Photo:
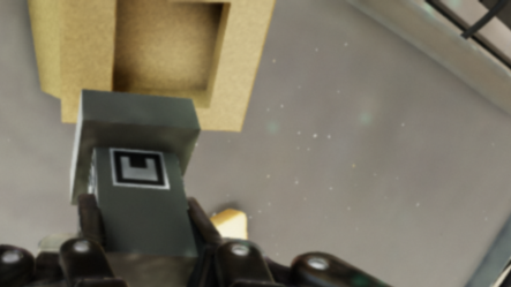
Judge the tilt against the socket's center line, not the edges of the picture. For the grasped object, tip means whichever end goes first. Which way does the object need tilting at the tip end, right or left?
Right
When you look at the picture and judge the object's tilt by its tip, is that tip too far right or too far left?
The tip is too far left.
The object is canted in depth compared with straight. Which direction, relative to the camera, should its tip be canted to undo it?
Away from the camera
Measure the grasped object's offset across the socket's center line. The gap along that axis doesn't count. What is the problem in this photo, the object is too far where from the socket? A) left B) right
A
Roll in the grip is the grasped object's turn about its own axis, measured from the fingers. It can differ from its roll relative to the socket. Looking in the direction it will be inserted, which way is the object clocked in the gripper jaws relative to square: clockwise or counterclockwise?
Clockwise
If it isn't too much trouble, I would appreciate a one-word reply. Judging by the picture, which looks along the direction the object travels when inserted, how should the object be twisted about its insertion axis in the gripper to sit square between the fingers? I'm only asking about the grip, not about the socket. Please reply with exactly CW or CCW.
CCW
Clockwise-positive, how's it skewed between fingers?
+3°
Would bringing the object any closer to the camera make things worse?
No
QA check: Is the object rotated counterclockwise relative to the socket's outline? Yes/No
No
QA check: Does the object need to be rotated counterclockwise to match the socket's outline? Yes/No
Yes
